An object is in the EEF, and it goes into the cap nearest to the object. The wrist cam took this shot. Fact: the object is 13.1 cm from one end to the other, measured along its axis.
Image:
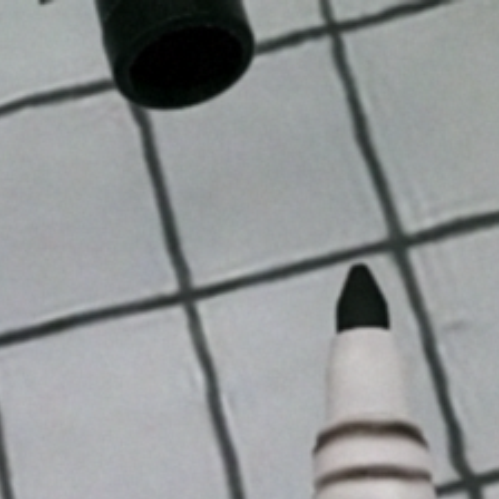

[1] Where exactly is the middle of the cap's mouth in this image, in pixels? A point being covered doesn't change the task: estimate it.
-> (185, 66)

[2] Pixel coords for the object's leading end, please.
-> (359, 265)

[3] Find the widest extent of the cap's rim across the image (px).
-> 118

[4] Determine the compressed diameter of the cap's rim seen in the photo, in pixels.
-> 71

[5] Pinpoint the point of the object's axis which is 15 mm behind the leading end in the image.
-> (367, 405)

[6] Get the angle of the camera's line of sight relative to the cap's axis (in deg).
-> 53.4

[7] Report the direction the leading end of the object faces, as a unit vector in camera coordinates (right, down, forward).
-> [-0.03, -0.96, 0.28]

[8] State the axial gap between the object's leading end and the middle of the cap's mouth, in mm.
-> 31

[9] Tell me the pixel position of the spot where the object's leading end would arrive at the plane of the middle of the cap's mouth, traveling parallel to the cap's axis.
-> (277, 29)

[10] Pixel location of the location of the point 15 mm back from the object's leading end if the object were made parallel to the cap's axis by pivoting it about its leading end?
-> (403, 391)

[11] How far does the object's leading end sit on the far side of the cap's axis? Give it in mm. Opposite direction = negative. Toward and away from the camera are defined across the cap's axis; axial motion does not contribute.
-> -1

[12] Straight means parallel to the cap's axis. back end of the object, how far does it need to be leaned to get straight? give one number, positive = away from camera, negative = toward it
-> -6.4°

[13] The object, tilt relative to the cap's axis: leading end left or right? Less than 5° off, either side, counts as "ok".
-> Right

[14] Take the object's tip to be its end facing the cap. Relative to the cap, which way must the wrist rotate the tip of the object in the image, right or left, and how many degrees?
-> Left, 14.1 degrees

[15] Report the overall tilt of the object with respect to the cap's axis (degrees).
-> 15.5
